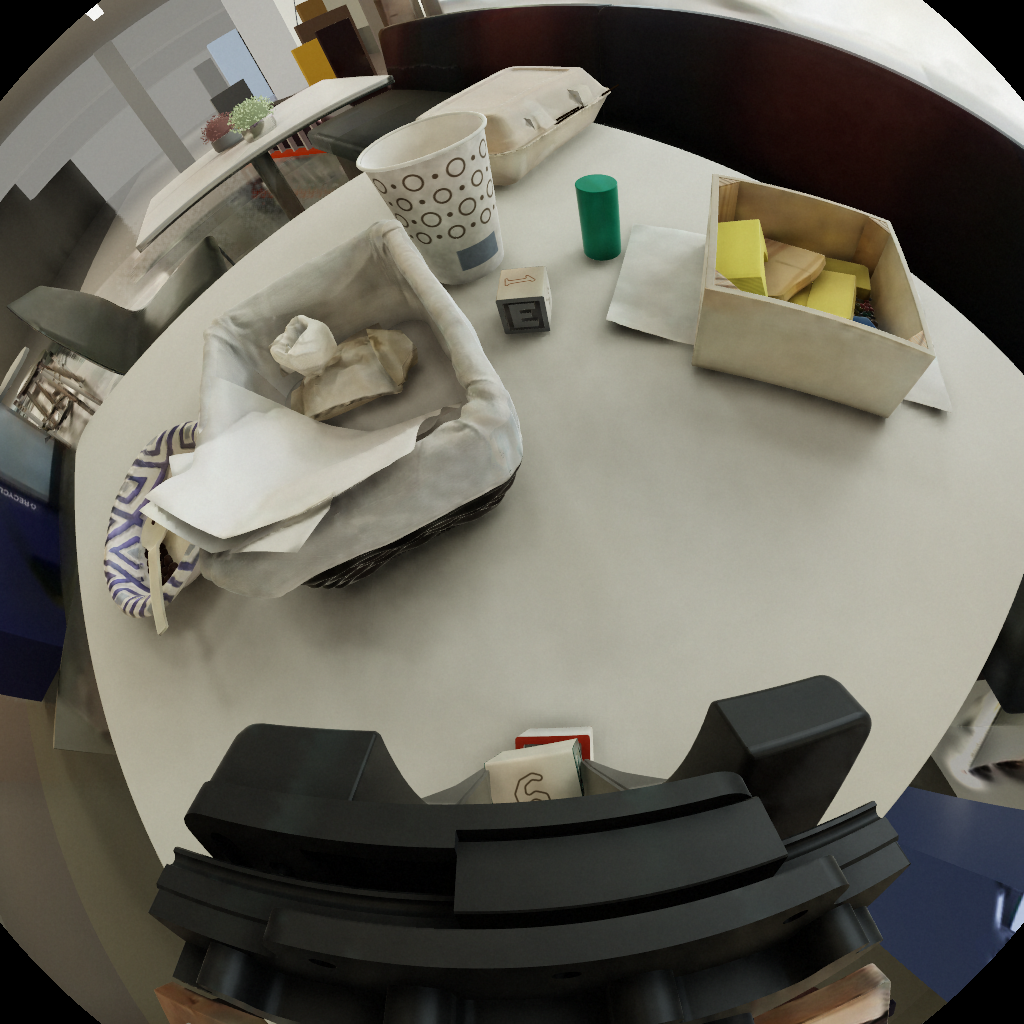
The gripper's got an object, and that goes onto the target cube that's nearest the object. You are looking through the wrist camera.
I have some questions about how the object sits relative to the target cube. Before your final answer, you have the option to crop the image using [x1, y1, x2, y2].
[470, 690, 620, 840]
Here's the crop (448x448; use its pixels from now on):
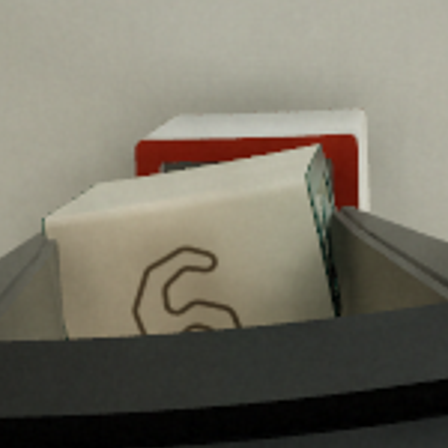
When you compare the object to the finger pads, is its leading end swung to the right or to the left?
Right
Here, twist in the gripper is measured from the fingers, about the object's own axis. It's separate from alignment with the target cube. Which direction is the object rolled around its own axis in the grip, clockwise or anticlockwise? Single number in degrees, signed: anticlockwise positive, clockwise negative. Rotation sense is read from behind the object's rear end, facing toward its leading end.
7.2
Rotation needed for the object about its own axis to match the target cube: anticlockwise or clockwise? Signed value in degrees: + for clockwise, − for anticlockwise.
9.9
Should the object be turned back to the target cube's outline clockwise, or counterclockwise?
clockwise
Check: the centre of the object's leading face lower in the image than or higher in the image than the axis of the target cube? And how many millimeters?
3 mm lower
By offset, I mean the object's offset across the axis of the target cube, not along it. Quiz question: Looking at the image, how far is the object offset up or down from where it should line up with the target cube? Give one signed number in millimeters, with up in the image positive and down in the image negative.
-3 mm
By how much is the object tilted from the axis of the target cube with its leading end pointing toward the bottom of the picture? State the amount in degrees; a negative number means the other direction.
0.3
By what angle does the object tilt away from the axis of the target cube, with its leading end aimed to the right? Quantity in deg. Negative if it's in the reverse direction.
-0.6
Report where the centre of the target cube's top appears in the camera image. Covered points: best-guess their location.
[247, 243]
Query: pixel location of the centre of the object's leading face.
[231, 268]
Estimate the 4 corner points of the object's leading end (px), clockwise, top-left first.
[97, 182], [322, 141], [366, 349], [141, 386]
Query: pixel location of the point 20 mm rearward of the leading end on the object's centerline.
[210, 302]
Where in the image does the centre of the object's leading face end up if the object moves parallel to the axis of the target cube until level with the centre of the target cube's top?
[232, 265]
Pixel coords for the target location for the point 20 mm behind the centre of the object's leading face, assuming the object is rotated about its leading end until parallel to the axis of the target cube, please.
[208, 303]
